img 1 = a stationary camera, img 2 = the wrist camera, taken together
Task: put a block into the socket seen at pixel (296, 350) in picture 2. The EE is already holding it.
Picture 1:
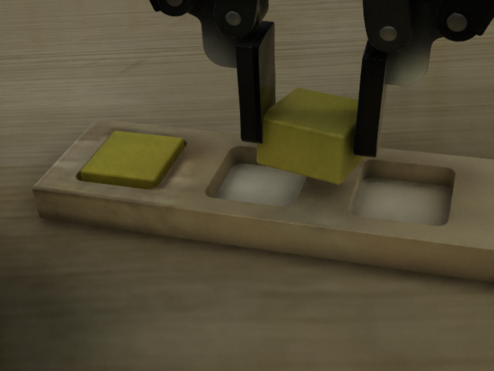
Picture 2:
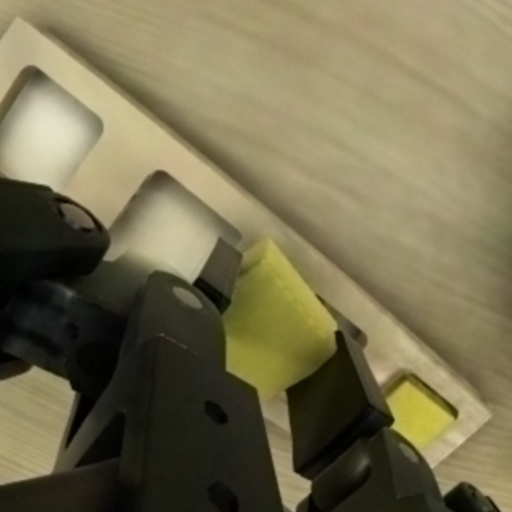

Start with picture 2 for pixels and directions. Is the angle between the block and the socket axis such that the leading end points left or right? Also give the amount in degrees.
6° right
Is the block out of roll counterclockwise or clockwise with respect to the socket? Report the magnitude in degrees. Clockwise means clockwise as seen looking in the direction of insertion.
12° clockwise
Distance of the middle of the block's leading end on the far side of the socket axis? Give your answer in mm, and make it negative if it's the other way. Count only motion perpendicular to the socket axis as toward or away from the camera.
-21.5
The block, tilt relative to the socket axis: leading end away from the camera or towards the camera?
towards
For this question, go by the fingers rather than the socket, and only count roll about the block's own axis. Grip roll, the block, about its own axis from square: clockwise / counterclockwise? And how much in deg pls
14° clockwise
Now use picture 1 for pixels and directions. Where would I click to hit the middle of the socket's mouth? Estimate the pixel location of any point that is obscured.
(261, 173)
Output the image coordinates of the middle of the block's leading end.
(315, 157)
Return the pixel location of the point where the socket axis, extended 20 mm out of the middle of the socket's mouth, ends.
(258, 126)
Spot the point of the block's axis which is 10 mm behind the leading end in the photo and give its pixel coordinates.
(317, 130)
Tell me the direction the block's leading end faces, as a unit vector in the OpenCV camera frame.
[-0.01, 0.88, 0.48]
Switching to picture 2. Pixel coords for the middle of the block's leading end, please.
(258, 311)
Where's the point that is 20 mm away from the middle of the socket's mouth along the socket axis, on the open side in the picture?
(302, 384)
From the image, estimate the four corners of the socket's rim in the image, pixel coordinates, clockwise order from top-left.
(295, 276), (373, 339), (297, 412), (218, 359)
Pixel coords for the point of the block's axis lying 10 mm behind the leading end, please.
(254, 329)
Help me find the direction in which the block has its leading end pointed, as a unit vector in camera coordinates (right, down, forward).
[0.05, -0.36, 0.93]
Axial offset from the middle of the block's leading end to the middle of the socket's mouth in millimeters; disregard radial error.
14.7 mm
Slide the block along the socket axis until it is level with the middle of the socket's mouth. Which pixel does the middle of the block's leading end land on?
(257, 290)
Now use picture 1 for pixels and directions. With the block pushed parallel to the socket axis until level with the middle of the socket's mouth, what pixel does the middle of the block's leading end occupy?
(316, 192)
